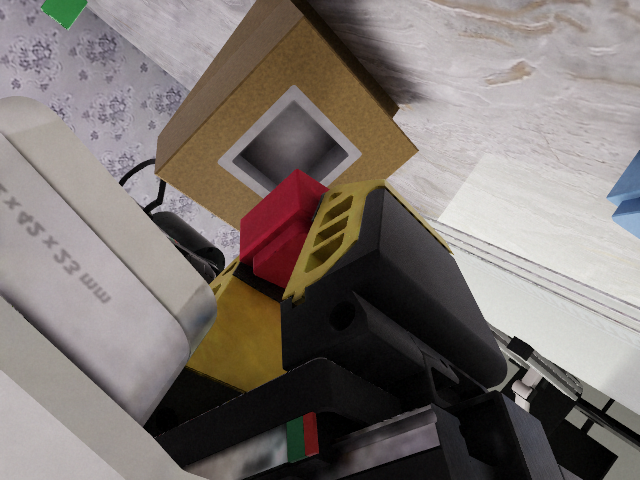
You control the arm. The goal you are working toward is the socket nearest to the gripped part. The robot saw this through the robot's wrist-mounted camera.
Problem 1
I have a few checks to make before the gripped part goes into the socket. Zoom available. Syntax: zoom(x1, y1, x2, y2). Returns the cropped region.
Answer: zoom(150, 70, 420, 340)
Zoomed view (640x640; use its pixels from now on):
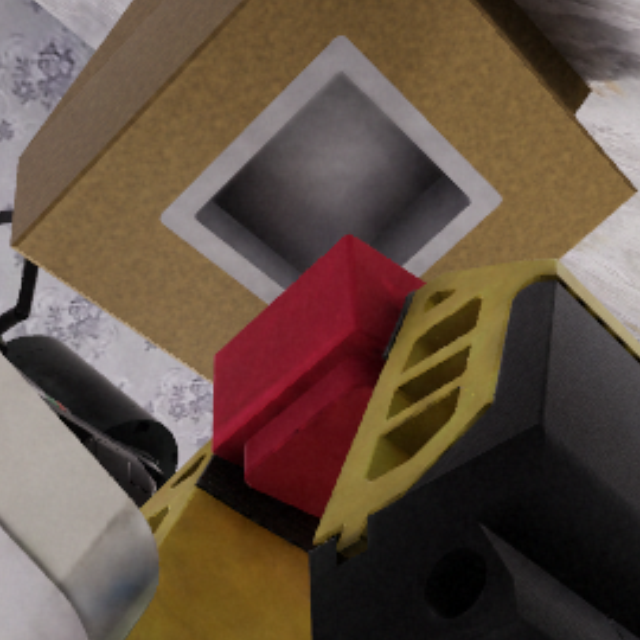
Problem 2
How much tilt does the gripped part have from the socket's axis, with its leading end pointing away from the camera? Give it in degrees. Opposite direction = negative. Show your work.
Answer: Leading end at (357, 344)
10 mm back along its center line: (362, 392)
If it were straight, that would be at (370, 381)
The difference has a component of 7.8 px farther from the camera
At about 5.34 px/mm, that's 7.8 / 5.34 = 1.5 mm
Its back end leans asin(1.5 / 10) = 9° that way, so its leading end points closer to the camera
So: -9
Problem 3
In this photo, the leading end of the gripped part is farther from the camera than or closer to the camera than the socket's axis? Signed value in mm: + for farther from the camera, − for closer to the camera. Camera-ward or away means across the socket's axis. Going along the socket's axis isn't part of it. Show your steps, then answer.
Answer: Leading end at (357, 344), socket at (336, 209)
Gap along the axis ≈ 34.7 mm
Pushed straight in, it lands at (318, 236)
Its miss has a component of 19.6 px farther from the camera
Scale that way ≈ 4.99 px/mm
Offset = 19.6 / 4.99 = 3.9 mm
So: 3.9
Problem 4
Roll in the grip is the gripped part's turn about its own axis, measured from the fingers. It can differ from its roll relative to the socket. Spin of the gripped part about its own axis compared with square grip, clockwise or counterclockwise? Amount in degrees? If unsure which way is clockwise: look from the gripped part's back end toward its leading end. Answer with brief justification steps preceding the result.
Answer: Across its leading end, its midline runs from (292, 398) to (429, 284)
Square in the fingers, that would run from (283, 394) to (437, 290)
So it's rolled about 6° counterclockwise
So: 6° counterclockwise
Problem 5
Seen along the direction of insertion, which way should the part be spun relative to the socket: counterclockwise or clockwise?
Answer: It should be spun clockwise.
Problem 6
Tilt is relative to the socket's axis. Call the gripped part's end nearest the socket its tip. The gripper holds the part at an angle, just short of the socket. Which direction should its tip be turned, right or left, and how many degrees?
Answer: Left, 10 degrees
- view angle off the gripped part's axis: 45°
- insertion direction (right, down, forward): [-0.23, -0.59, 0.77]
